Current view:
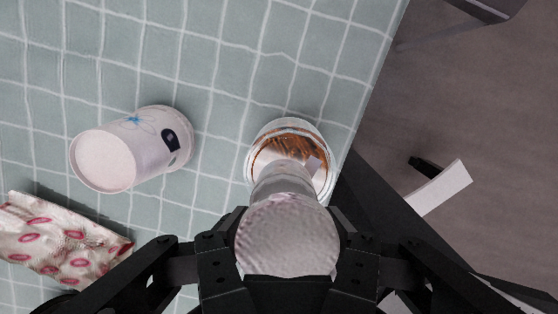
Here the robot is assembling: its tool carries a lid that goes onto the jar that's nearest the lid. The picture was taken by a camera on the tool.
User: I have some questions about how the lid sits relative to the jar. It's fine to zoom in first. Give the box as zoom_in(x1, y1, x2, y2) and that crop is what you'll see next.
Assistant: zoom_in(180, 100, 380, 300)
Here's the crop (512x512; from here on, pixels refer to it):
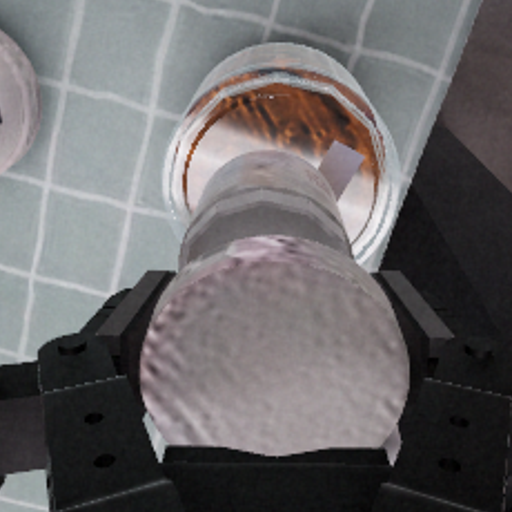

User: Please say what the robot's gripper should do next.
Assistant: Shift the lid 0.2 cm left and 0.3 cm to the far side. Then slide it straight on.

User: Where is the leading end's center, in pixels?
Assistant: (273, 349)

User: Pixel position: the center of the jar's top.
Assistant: (265, 284)

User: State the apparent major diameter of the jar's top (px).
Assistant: 178

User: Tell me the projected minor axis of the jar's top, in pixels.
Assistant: 157

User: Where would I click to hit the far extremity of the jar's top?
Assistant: (264, 361)

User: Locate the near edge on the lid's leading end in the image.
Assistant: (275, 234)

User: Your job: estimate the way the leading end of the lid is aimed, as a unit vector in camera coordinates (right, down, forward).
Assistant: [0.03, -0.29, 0.96]

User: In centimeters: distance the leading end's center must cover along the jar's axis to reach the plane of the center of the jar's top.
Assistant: 3.2 cm

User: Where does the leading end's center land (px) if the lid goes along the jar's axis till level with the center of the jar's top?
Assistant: (273, 275)
